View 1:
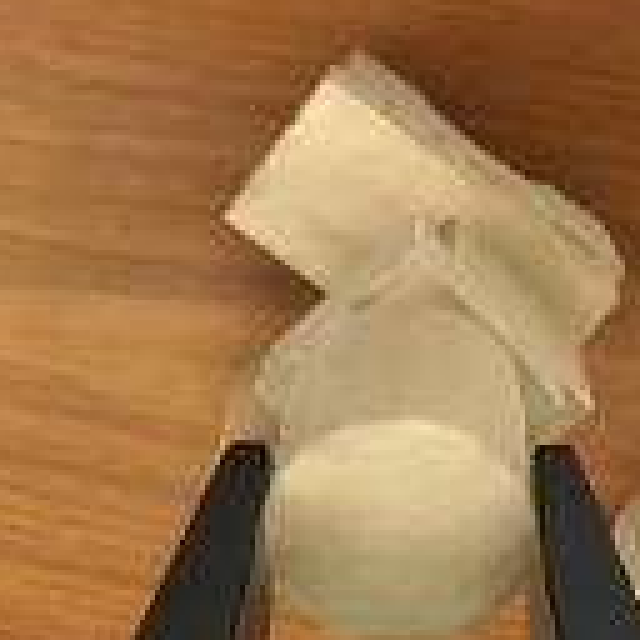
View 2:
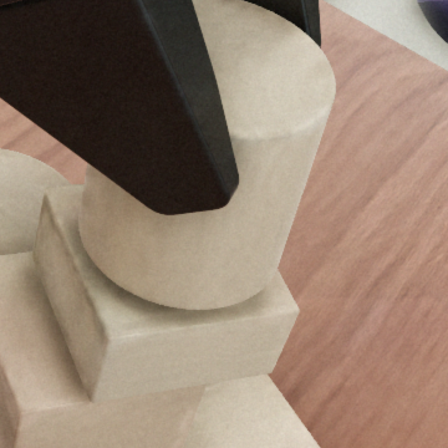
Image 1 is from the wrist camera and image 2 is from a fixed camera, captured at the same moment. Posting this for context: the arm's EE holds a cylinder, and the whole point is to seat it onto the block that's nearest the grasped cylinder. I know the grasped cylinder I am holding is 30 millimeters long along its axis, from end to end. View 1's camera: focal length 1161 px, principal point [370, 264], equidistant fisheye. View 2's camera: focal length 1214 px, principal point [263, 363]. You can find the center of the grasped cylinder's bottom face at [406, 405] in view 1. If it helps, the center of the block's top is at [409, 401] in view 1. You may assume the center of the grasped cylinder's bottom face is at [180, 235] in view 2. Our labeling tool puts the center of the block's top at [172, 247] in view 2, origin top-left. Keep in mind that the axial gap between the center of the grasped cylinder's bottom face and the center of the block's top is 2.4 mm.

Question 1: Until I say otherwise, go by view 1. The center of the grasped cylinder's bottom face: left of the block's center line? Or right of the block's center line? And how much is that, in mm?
0 mm
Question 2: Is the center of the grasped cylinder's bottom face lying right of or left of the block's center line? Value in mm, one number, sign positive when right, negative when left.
0
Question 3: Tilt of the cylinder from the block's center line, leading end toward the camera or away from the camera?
toward
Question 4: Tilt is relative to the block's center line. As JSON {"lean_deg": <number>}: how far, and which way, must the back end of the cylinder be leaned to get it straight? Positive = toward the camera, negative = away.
{"lean_deg": 2.5}
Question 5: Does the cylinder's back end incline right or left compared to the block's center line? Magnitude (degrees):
0.3° right
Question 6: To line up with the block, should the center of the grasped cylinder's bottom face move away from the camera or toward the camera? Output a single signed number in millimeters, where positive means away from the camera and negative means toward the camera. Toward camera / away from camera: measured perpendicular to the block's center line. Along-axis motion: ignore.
1
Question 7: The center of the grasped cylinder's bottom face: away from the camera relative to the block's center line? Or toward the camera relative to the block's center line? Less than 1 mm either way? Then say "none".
none
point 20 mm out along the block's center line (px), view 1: [405, 476]
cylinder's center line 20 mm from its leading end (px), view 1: [402, 489]
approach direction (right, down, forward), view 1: [0.05, -0.32, 0.95]
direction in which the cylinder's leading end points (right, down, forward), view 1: [0.05, -0.36, 0.93]
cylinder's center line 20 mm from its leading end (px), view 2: [208, 125]
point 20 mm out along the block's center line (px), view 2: [205, 141]
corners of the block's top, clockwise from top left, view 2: [43, 184], [227, 169], [302, 311], [108, 338]
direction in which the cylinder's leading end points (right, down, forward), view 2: [-0.23, 0.64, 0.73]
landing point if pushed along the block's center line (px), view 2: [176, 247]
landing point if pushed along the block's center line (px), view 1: [406, 397]
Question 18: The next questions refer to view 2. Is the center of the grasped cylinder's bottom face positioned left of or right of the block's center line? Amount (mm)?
1 mm right
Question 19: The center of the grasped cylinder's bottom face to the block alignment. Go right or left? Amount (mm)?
1 mm left
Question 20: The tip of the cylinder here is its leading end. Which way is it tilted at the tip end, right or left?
right
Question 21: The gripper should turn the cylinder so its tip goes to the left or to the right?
So the tip goes to the left.
